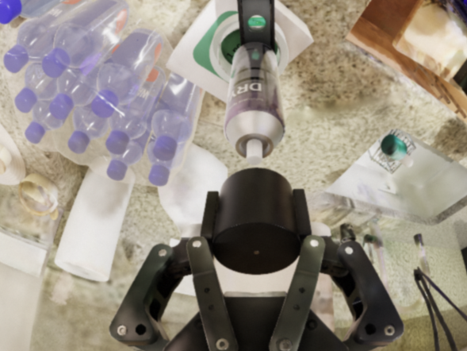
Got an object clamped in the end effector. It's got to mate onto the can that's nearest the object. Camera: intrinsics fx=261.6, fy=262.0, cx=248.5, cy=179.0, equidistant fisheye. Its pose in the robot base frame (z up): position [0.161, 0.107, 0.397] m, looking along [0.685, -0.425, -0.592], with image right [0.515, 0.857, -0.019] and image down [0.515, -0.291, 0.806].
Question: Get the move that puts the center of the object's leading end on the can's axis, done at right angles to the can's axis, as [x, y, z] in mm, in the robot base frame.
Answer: [-6.1, 1.6, 0.0]

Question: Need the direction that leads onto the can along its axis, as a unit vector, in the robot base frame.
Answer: [0.00, 0.00, -1.00]

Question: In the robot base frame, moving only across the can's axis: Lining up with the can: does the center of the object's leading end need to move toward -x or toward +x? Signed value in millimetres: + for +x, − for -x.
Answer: -6.1

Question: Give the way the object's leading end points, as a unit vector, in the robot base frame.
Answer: [0.23, -0.14, -0.96]

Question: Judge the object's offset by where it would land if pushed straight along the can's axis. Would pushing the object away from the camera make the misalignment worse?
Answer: Yes

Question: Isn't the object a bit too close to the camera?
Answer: No

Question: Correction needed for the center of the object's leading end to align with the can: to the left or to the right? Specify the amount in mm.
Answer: 1.7 mm left

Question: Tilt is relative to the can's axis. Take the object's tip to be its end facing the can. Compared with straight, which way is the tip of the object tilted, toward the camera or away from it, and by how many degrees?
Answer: Away from the camera, 15°

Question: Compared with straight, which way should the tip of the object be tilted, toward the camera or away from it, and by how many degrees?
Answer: Toward the camera, 15°

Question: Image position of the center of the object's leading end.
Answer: [256, 197]

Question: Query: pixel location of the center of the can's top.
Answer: [254, 160]

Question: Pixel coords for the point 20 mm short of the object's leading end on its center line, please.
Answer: [256, 218]

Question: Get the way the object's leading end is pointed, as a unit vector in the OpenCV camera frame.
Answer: [0.02, -0.62, 0.79]

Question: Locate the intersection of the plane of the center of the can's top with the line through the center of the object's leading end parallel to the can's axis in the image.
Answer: [256, 166]
